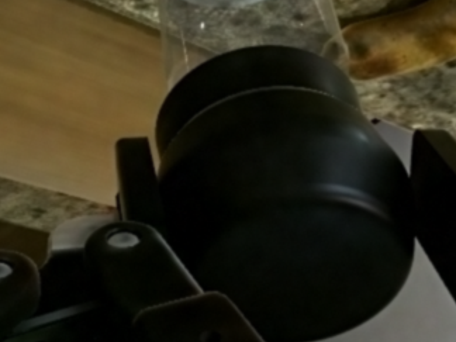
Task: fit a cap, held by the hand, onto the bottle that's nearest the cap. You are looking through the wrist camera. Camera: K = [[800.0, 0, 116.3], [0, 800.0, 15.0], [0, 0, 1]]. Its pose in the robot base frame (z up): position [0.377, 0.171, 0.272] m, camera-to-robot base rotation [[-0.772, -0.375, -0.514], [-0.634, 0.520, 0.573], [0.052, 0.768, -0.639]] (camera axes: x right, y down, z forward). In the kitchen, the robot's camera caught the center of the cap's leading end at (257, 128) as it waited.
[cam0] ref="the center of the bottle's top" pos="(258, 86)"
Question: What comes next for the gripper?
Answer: Tilt the cap's tail end 3 deg left and 17 deg to the far side, pivoting on its leading end. Move the cap 2.0 mm right. Then guide it straight on.
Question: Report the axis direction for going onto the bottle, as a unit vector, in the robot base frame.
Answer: [0.00, 0.00, -1.00]
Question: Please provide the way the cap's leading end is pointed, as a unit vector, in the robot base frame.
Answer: [-0.21, 0.21, -0.95]
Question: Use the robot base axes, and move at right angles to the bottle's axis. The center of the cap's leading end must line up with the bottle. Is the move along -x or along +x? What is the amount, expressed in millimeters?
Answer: 1.3 mm -x
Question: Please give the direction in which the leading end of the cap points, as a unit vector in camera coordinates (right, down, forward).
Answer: [-0.02, -0.54, 0.84]
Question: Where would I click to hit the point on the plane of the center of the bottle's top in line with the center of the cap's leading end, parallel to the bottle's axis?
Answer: (250, 87)
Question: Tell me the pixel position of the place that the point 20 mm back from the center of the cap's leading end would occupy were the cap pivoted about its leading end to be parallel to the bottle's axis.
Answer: (273, 208)
